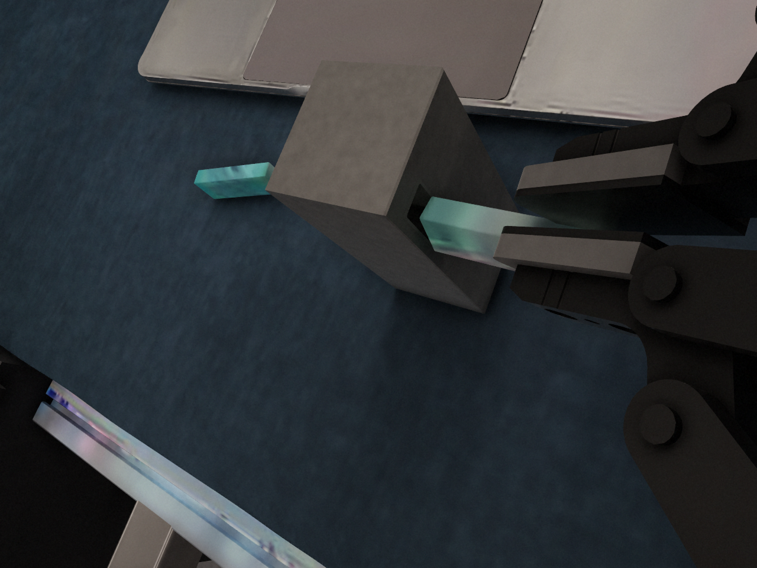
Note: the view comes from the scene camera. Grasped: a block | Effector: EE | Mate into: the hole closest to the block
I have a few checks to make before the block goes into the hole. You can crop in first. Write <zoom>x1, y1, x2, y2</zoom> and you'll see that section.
<zoom>390, 150, 520, 280</zoom>
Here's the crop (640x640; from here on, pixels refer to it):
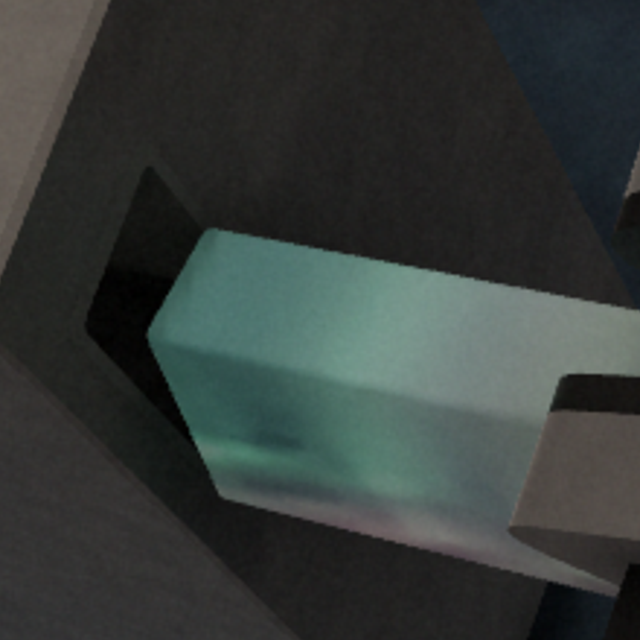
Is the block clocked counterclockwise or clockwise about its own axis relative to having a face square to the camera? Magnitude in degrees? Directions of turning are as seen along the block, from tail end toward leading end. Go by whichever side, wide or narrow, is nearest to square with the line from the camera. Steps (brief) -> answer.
Across its leading end, its midline runs from (180, 421) to (241, 311)
Square to the camera, that would run from (195, 434) to (227, 295)
So it's rolled about 32° clockwise
=> 32° clockwise
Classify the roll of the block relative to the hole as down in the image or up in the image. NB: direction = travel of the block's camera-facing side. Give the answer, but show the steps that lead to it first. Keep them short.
Across its leading end, its midline runs from (180, 421) to (241, 311)
Matched to the hole, that would run from (185, 429) to (236, 302)
So it's rolled about 14° up in the image
=> Up
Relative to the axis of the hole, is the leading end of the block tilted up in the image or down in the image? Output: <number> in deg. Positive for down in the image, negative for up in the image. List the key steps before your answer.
Leading end at (211, 365)
10 mm back along its center line: (381, 403)
If it were straight, that would be at (384, 402)
The difference has a component of 1.5 px down in the image
At about 19.97 px/mm, that's 1.5 / 19.97 = 0.1 mm
Its tail end leans asin(0.1 / 10) = 1° that way, so its leading end points up in the image
=> -1
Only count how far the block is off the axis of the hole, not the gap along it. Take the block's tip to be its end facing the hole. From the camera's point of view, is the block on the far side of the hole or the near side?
The far side
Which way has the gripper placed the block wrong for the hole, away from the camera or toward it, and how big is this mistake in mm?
Away from the camera, 3.7 mm.
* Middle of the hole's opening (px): (174, 312)
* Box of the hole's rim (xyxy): [81, 160, 257, 452]
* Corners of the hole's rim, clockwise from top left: (147, 160), (257, 299), (198, 452), (81, 328)
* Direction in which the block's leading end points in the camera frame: [-0.81, -0.25, 0.53]
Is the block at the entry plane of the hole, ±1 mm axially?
Yes
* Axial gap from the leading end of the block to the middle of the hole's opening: 0.8 mm
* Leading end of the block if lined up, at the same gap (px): (188, 315)
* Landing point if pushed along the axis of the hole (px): (197, 362)
